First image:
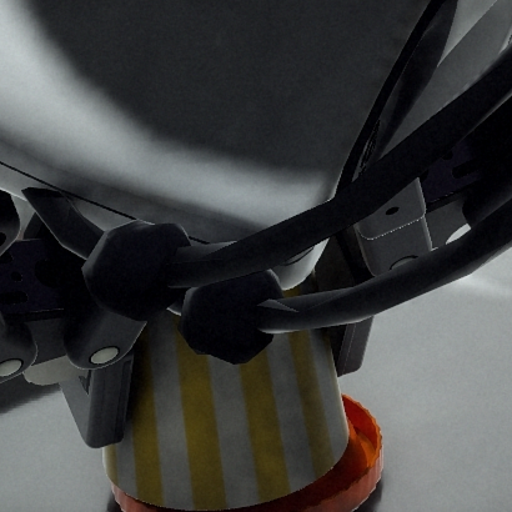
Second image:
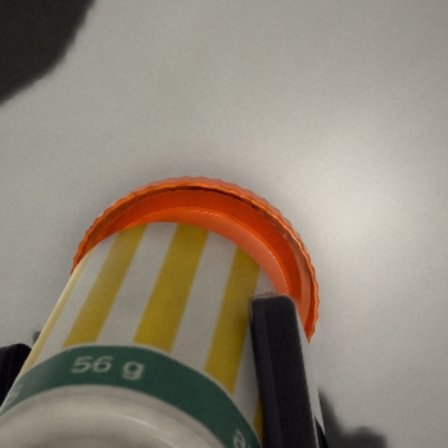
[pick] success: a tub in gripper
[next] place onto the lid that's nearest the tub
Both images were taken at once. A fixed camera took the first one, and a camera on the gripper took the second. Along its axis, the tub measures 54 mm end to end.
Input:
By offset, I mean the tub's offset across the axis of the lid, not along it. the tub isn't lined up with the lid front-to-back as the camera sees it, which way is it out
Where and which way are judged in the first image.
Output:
forward, toward the camera
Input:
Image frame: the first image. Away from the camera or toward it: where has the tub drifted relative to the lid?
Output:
Toward it
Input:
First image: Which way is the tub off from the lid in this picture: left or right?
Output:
left
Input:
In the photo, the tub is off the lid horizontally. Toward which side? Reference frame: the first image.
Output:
The left side
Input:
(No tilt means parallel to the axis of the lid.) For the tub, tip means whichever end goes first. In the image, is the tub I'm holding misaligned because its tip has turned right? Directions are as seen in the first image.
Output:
Yes
